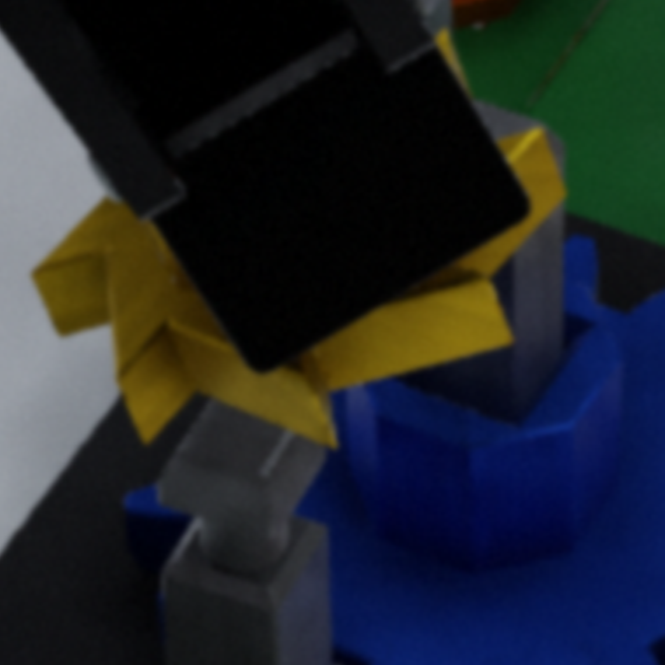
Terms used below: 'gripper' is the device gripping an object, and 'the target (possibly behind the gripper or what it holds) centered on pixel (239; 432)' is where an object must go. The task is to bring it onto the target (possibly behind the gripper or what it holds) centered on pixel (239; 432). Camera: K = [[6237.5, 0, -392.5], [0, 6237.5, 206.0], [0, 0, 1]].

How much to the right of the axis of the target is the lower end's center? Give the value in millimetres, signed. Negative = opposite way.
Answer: 5
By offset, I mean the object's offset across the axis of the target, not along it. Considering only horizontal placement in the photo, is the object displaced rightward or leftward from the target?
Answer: It's displaced rightward.
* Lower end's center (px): [311, 269]
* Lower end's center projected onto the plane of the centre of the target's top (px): [316, 436]
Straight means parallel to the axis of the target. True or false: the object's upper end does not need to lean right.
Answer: false
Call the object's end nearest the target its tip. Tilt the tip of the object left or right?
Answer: Left
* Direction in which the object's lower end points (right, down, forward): [0.36, 0.70, 0.62]
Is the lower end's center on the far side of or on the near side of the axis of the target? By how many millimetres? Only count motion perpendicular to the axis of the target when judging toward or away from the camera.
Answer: Near side, 1 mm
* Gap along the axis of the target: 14 mm
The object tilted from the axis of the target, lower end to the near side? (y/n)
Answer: Yes
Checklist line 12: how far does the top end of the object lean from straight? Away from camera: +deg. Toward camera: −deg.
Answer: 2°
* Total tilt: 15°
